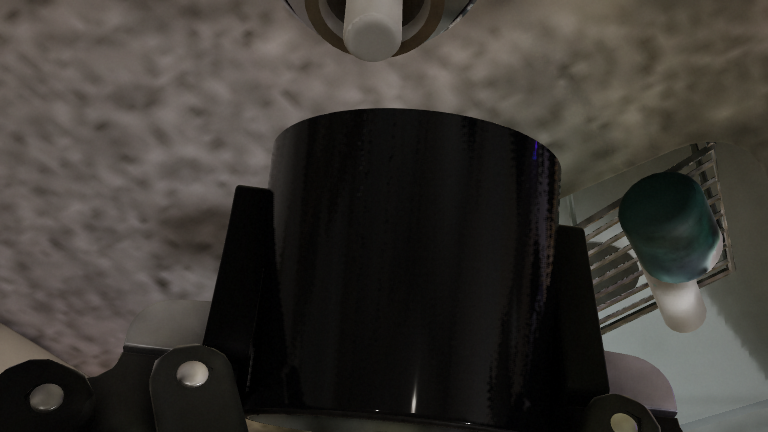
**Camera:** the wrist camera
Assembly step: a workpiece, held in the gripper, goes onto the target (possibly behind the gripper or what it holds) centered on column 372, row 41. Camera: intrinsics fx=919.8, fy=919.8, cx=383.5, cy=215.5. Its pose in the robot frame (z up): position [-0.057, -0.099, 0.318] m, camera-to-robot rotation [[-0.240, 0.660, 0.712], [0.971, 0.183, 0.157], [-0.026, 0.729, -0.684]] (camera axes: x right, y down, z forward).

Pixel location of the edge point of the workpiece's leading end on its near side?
[416, 108]
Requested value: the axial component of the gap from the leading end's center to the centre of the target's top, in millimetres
32.4 mm
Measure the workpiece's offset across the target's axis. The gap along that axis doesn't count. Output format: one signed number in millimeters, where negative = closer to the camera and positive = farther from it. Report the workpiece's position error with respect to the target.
3.7
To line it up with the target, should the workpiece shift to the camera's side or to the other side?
the camera's side
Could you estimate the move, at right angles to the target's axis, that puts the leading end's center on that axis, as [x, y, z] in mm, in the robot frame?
[-1.6, -9.7, 0.0]
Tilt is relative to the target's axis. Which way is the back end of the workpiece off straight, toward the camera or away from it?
Away from the camera, by 26°.
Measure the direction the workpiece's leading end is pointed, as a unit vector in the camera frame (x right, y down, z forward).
[0.09, -0.95, 0.29]
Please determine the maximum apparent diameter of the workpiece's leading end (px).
289 px
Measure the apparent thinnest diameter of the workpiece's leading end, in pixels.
100 px
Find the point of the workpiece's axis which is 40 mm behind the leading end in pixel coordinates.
[396, 387]
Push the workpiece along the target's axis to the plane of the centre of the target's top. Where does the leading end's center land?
[416, 57]
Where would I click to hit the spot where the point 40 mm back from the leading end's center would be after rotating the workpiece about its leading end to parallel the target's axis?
[415, 348]
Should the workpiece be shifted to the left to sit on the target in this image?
Yes
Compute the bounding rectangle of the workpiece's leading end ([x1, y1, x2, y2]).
[273, 107, 560, 210]
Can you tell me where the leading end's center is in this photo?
[415, 166]
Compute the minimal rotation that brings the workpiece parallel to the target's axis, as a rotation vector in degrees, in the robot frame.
[2, -27, 0]
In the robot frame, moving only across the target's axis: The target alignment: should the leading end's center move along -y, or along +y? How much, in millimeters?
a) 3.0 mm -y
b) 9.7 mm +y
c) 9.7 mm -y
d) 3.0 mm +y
c
